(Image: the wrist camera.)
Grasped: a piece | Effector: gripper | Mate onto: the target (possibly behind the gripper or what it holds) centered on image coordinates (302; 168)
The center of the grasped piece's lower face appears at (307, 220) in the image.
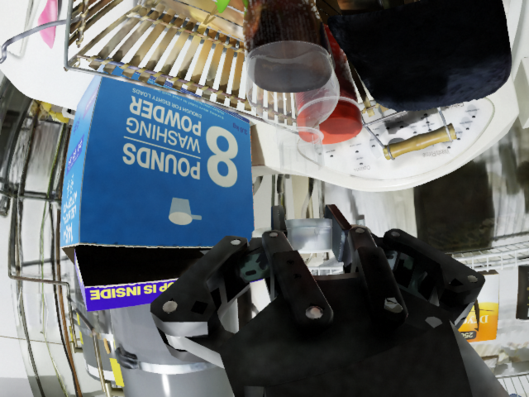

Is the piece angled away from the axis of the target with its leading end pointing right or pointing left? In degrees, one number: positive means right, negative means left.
2
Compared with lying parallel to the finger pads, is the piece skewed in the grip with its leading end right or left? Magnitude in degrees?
1° right
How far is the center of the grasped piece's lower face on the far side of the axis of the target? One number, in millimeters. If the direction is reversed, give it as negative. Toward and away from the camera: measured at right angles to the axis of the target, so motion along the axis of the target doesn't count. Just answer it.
14.5
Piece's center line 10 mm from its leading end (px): (307, 236)
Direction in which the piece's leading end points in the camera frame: [-0.01, -0.99, 0.17]
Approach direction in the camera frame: [-0.03, -0.98, 0.19]
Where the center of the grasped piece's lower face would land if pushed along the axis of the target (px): (304, 174)
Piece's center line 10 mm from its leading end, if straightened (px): (307, 236)
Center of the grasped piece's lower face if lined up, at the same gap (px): (305, 218)
